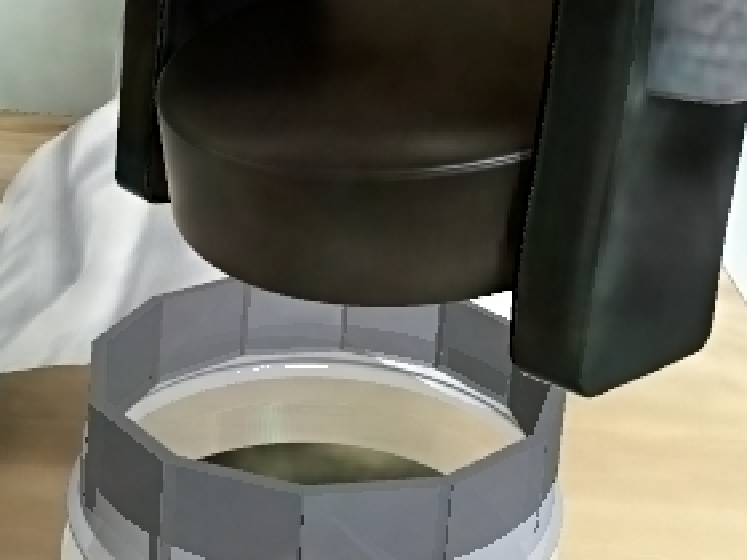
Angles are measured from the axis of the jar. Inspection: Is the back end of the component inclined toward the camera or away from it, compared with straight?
The back end is inclined 11° toward the camera.

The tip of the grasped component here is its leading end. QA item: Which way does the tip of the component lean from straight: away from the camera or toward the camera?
The tip leans 11° away from the camera.

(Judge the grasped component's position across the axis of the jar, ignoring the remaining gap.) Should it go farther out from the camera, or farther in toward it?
Farther in toward the camera, 9.3 mm.

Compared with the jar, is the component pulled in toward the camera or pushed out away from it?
Pushed out

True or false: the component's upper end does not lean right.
true

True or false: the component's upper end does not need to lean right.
false

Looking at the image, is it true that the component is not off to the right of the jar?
No

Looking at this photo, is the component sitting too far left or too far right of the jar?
It's sitting too far right.
